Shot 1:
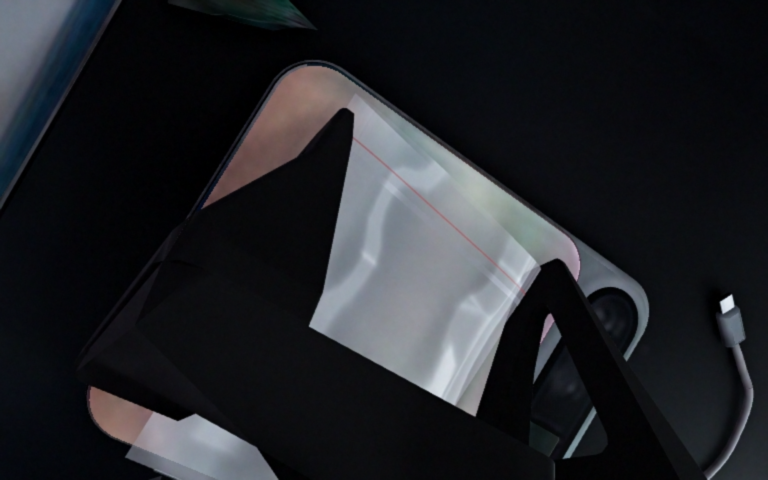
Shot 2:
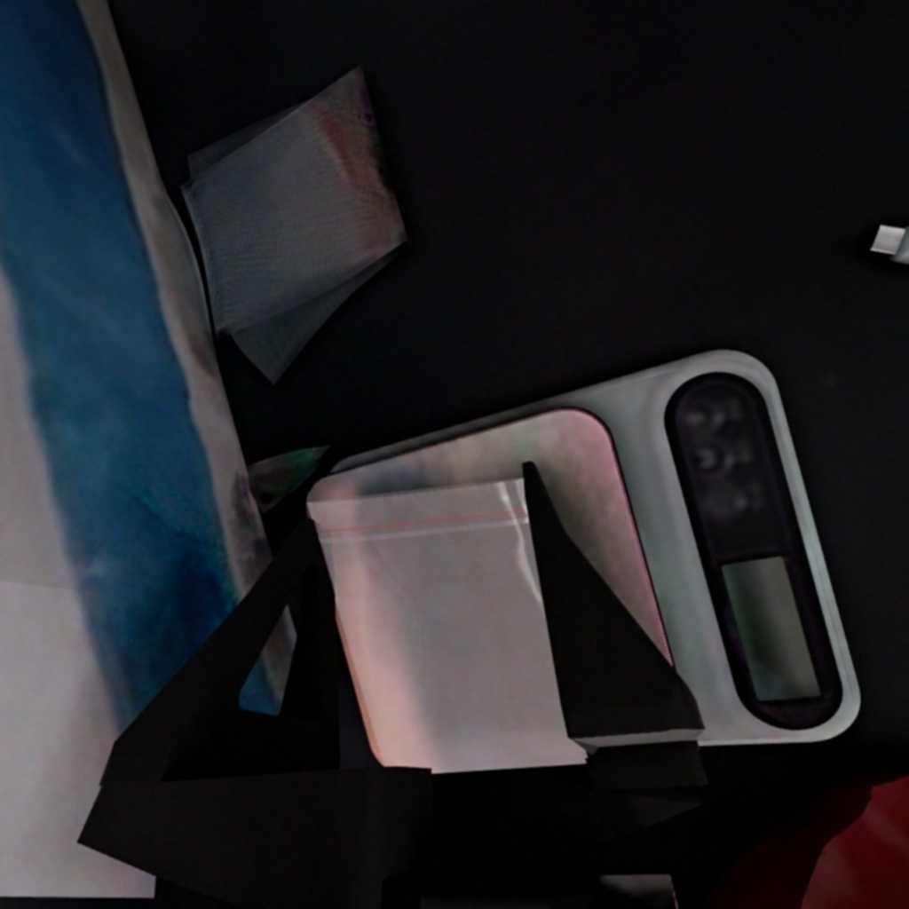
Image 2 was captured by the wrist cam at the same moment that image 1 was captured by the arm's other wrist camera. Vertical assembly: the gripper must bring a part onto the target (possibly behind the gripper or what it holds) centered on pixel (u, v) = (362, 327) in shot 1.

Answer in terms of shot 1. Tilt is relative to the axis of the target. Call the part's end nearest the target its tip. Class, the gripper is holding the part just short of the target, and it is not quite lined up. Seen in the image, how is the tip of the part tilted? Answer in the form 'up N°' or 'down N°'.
up 4°

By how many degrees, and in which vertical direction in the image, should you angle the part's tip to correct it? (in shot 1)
4° down

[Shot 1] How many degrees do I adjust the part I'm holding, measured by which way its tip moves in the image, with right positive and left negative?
2°

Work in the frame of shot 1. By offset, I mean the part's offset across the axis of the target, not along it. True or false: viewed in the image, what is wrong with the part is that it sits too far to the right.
False

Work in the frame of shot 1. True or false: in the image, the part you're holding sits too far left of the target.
True

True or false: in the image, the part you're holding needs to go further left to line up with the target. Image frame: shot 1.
False
